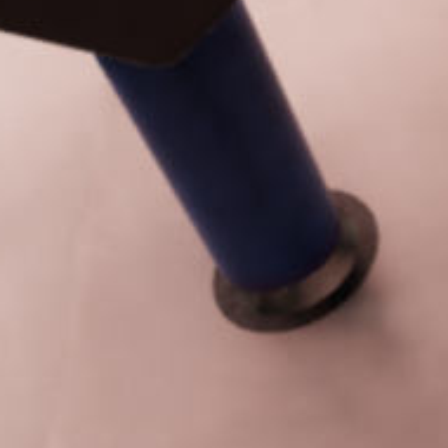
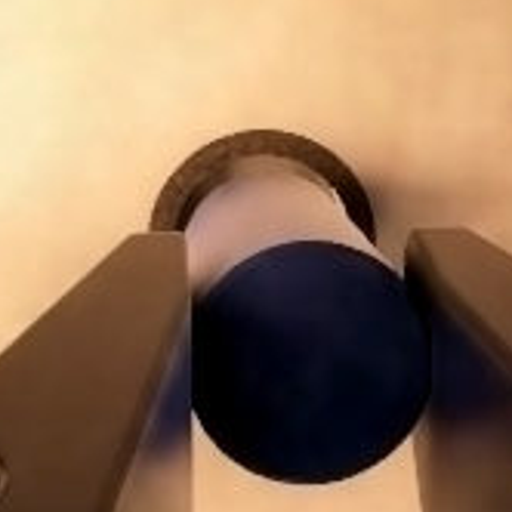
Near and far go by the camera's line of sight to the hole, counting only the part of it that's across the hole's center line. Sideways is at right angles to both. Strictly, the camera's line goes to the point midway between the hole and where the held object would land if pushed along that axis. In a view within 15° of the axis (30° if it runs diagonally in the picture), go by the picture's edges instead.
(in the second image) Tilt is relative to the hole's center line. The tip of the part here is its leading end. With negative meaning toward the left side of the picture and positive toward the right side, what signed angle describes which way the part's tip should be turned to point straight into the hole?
-2.5°

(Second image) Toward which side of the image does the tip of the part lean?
Right

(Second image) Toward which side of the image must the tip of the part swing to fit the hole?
Left

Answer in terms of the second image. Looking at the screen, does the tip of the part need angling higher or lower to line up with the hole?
Higher

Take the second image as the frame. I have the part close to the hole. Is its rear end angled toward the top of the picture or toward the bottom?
Top

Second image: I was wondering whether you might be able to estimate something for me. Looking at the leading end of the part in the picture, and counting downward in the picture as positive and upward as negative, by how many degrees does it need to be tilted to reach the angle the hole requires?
-4.5°
